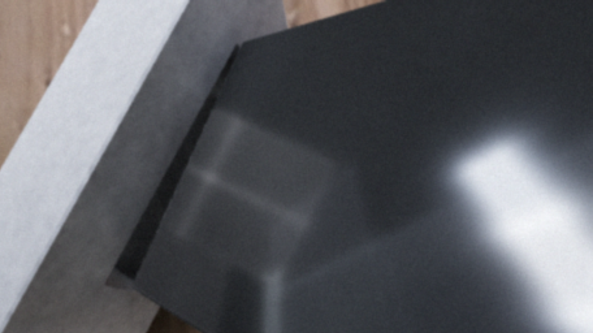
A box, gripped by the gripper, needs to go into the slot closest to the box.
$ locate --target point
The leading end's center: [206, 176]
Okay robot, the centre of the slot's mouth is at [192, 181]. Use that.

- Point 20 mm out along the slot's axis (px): [254, 201]
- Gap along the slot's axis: 5.0 mm
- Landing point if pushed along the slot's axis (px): [192, 172]
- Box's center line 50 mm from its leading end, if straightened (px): [450, 250]

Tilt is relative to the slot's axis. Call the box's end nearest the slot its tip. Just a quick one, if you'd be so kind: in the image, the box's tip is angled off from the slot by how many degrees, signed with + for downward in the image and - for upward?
+7°

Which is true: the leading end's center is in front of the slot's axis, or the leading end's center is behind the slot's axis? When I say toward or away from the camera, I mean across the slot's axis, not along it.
In front

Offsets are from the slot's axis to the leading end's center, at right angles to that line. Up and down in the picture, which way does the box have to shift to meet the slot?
Down

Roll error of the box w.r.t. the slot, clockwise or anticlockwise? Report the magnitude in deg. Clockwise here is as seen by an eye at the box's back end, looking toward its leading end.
Anticlockwise, 1 degree

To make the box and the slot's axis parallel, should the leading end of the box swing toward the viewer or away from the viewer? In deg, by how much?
Toward, 6 degrees

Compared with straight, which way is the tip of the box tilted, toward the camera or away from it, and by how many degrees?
Away from the camera, 6°
